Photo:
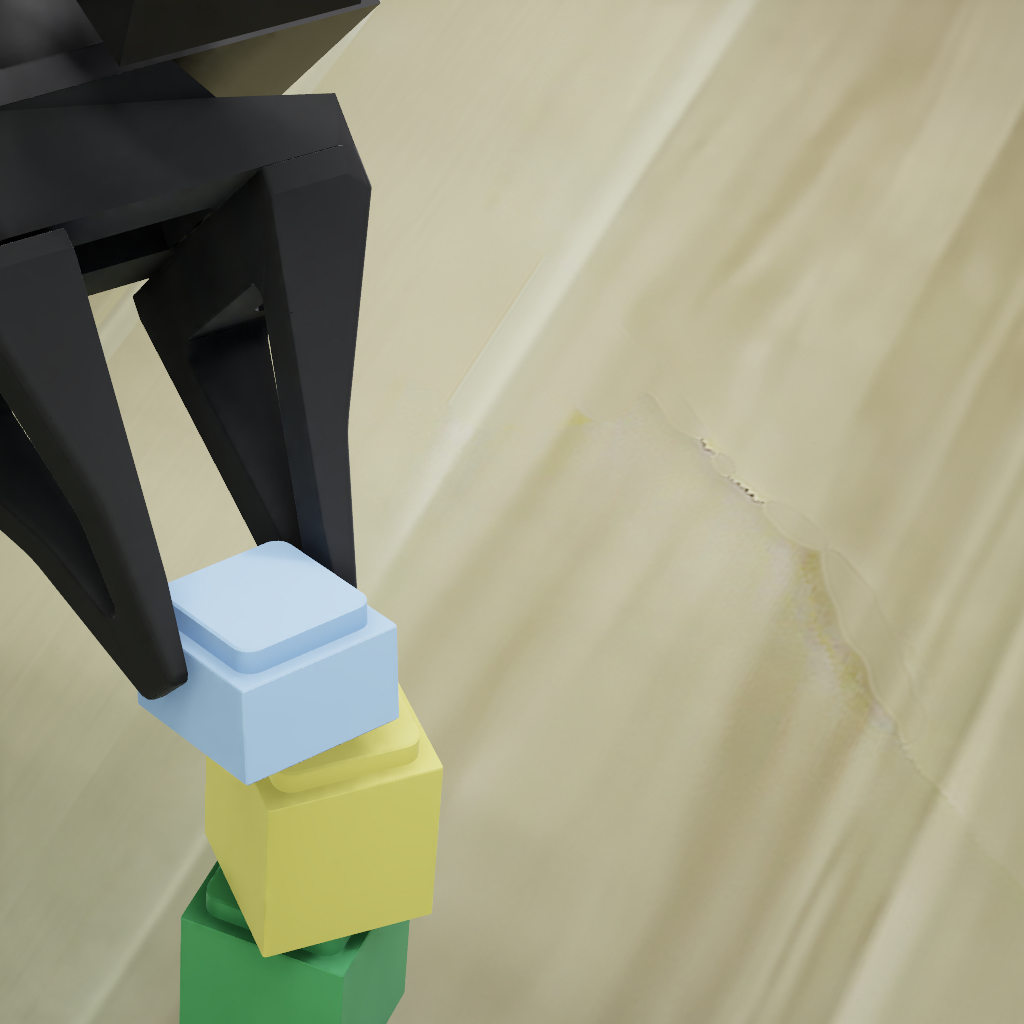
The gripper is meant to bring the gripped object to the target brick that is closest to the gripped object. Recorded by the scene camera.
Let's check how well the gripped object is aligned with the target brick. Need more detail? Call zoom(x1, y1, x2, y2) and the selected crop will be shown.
zoom(0, 500, 500, 1000)
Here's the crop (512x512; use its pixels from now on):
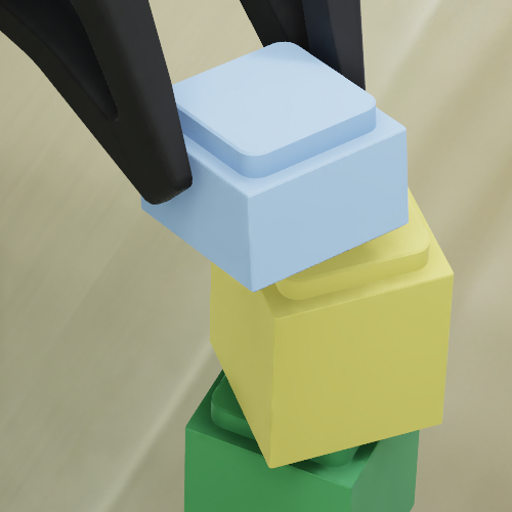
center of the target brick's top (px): (333, 211)
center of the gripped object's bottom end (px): (274, 218)
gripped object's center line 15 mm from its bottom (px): (271, 142)
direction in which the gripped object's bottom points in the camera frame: [0.01, 0.86, 0.51]
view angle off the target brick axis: 44°
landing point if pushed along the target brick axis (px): (274, 241)
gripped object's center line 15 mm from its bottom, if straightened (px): (277, 154)
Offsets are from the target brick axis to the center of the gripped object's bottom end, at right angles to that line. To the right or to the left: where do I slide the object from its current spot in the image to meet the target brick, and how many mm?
To the right, 9.7 mm
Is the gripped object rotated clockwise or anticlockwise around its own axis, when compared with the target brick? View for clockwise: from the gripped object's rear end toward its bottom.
anticlockwise
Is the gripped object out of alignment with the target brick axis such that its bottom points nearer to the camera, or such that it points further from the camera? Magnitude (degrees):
12° nearer
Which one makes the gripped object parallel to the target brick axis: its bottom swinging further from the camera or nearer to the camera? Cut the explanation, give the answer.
further
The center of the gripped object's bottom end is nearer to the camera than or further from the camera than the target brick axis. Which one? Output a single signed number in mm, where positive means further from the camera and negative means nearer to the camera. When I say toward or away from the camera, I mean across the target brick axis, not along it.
-7.6
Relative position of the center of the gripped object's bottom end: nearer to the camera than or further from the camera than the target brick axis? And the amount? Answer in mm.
7.6 mm nearer
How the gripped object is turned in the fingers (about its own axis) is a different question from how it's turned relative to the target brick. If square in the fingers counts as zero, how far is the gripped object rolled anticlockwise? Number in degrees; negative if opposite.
+6
